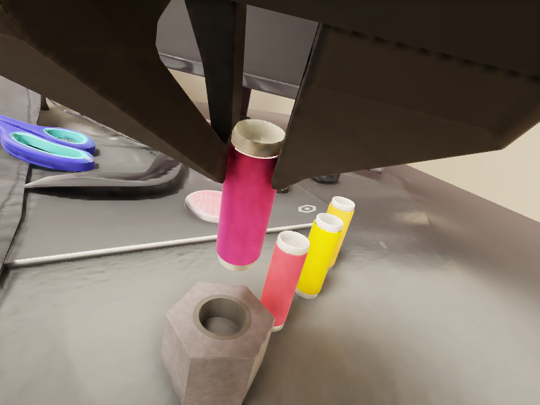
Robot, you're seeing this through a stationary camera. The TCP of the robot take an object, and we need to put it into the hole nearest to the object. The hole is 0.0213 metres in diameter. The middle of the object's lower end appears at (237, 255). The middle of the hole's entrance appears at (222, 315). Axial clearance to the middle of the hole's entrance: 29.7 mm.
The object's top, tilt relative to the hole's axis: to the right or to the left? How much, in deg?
Left, 1 deg

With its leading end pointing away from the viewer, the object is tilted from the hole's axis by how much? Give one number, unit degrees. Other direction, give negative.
+14

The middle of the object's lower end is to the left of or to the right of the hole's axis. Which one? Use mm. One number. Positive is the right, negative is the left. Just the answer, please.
+0.7

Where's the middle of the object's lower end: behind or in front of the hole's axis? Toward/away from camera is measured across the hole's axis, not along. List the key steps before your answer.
Leading end at (237, 255), hole at (222, 315)
Gap along the axis ≈ 29.7 mm
Pushed straight in, it lands at (226, 308)
Its miss has a component of 7.3 px away from the viewer
Scale that way ≈ 1.67 px/mm
Offset = 7.3 / 1.67 = 4.4 mm
Answer: Behind
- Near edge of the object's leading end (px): (234, 271)
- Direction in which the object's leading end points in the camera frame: [-0.19, 0.77, 0.62]
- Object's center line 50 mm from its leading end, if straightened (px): (262, 139)
